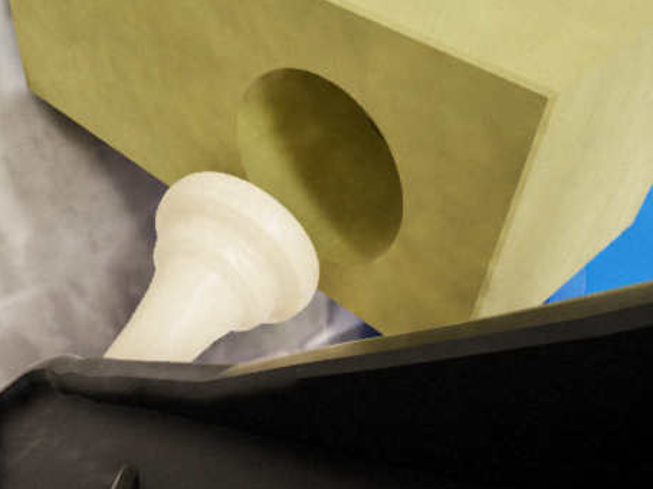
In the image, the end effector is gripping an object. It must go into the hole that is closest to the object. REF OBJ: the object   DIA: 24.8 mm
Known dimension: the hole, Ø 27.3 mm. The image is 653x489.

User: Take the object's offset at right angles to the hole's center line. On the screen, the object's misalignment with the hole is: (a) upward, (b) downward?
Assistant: (b) downward
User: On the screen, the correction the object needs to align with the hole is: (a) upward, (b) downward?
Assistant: (a) upward
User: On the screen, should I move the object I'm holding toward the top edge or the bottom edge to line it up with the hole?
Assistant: top
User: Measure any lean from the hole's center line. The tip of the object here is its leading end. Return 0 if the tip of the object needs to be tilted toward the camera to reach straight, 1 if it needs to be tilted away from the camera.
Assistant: 0
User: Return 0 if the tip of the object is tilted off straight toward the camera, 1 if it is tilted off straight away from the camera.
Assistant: 1
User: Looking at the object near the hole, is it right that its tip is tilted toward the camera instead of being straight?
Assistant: No
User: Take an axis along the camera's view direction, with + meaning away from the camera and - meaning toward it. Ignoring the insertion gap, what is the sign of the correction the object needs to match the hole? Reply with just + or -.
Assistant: -
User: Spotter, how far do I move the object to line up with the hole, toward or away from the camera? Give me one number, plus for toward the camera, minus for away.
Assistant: +13.1 mm
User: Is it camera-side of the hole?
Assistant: No.
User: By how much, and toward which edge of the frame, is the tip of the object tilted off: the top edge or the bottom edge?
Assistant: 13.7° toward the top edge
